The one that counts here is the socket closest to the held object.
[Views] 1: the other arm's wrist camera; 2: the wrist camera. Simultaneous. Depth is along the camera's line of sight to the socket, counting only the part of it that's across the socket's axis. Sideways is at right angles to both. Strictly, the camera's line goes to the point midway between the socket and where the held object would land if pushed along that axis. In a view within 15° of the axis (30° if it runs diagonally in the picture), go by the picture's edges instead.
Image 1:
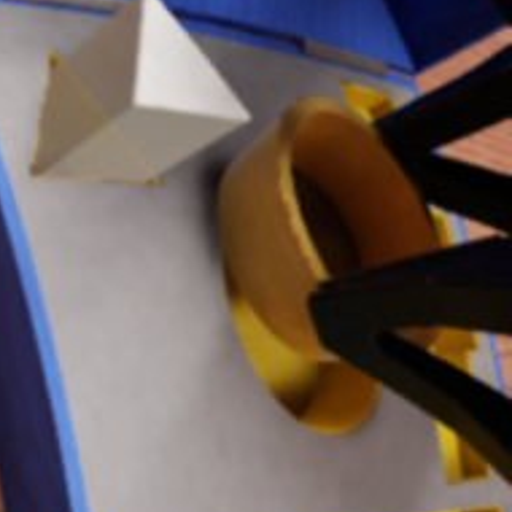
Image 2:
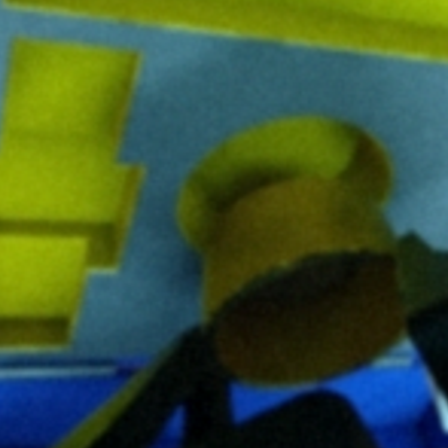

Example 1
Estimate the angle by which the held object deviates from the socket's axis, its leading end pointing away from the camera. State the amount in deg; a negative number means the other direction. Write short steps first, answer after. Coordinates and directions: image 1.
If it were straight, the held object would be seen about 52° from end-on
It's seen about 52° from end-on
Its back end leans 52 - 52 = 0°
Answer: 0
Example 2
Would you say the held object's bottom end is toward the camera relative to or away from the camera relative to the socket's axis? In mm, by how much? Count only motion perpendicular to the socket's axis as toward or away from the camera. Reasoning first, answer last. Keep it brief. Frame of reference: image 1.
Image 1: leading end at (293, 255), socket at (310, 308)
Image 2: leading end at (295, 239), socket at (288, 200)
Let g be the gap along the axis, d the offset away from image 1's camera, and s the offset downward in image 1
s ≈ -12.5 mm
In image 1 it looks 1.0 mm out along the axis: 0.79 g + 0.61 d + 0.02 s = 1.0
In image 2 it looks -1.0 mm across the axis (right is positive): -0.97 d + 0.23 s = -1.0
Solving: g = 3.1 mm, d = -1.9 mm
Answer: toward, 1.9 mm
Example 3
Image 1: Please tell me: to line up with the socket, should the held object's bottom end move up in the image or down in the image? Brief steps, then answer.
Leading end at (293, 255), socket at (310, 308)
Gap along the axis ≈ 3.1 mm
Pushed straight in, it lands at (285, 259)
Its miss has a component of 54.9 px up in the image
Scale that way ≈ 4.4 px/mm
Offset = 54.9 / 4.4 = 12.5 mm
Answer: down
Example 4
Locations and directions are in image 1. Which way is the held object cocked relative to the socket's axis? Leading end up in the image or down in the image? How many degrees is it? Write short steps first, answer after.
Leading end at (293, 255)
20 mm back along its center line: (351, 230)
If it were straight, that would be at (353, 231)
The difference has a component of 2.0 px up in the image
At about 4.77 px/mm, that's 2.0 / 4.77 = 0.4 mm
Its back end leans asin(0.4 / 20) = 1° that way, so its leading end points down in the image
Answer: down, 1°
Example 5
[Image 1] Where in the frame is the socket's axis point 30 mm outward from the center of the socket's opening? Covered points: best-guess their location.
(402, 277)
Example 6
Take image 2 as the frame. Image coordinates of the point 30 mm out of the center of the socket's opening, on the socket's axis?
(313, 297)
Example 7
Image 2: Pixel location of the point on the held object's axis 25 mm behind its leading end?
(316, 321)
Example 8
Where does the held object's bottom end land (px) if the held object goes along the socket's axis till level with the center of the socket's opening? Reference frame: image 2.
(292, 230)
